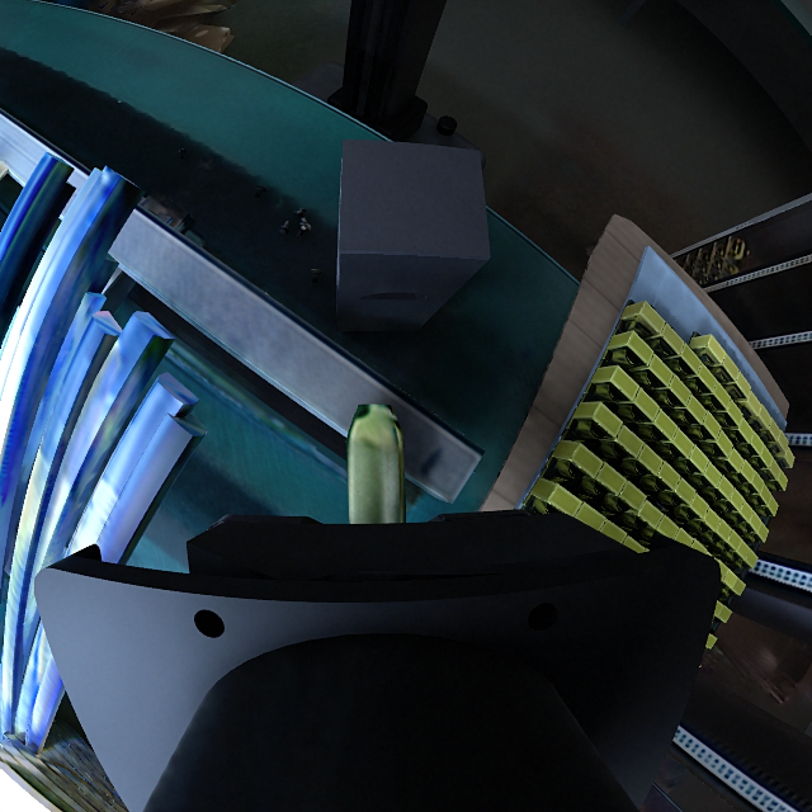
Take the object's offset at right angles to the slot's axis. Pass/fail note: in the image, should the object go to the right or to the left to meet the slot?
To the right
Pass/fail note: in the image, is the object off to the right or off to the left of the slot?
Off to the left
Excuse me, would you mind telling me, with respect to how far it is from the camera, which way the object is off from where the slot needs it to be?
Too near the camera
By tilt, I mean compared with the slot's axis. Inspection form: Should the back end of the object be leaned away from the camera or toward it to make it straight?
The back end should be leaned 6° toward the camera.
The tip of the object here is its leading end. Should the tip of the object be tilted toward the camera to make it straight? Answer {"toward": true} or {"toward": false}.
{"toward": false}
